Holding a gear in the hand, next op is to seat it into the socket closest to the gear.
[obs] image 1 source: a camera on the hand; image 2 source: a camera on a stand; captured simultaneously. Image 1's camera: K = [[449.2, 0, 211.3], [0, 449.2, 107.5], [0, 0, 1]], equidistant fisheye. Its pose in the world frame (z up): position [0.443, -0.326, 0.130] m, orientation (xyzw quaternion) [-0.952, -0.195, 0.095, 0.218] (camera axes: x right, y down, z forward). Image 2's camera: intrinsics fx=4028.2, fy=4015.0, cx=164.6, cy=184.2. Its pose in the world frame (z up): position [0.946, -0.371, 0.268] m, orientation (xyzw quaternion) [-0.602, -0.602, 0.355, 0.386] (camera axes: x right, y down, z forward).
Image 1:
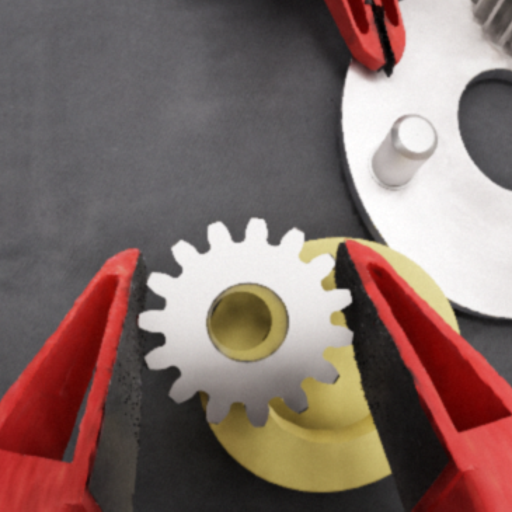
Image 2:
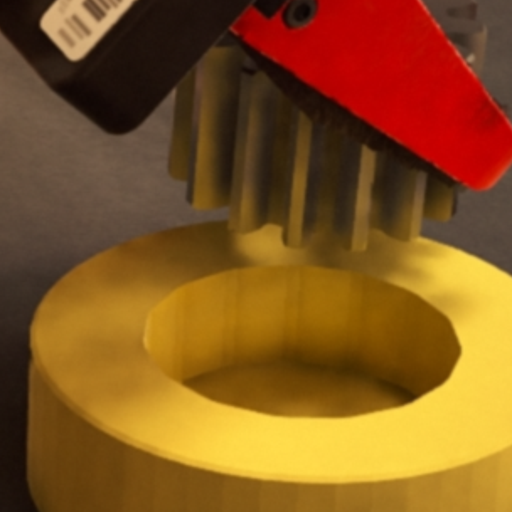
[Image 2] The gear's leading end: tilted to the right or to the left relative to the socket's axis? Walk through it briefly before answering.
Leading end at (317, 173)
10 mm back along its center line: (323, 112)
If it were straight, that would be at (321, 109)
The difference has a component of 2.4 px to the right
At about 7.18 px/mm, that's 2.4 / 7.18 = 0.3 mm
Its back end leans asin(0.3 / 10) = 2° that way, so its leading end points to the left
Answer: left
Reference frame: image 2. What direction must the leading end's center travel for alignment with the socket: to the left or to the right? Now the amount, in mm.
0.7 mm left
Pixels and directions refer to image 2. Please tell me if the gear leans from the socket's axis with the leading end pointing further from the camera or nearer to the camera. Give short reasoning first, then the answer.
If it were straight, the gear would be seen about 64° from end-on
It's seen about 59° from end-on
Its back end leans 64 - 59 = 5° nearer to the camera, so its leading end points further from the camera
Answer: further
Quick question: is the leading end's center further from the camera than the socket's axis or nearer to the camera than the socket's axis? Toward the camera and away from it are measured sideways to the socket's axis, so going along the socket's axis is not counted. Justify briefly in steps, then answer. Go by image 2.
Leading end at (317, 173), socket at (302, 339)
Gap along the axis ≈ 10.9 mm
Pushed straight in, it lands at (312, 241)
Its miss has a component of 97.8 px further from the camera
Scale that way ≈ 3.39 px/mm
Offset = 97.8 / 3.39 = 28.8 mm
Answer: further
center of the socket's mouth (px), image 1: (336, 368)
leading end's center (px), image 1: (241, 321)
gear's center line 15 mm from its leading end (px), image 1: (244, 321)
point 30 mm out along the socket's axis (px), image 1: (361, 383)
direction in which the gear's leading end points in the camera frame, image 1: [0.01, 0.45, 0.89]
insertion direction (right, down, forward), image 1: [0.10, 0.45, 0.89]
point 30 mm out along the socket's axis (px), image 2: (314, 140)
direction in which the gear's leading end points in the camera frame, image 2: [-0.07, 0.85, 0.52]
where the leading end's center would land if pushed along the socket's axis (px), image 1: (242, 320)
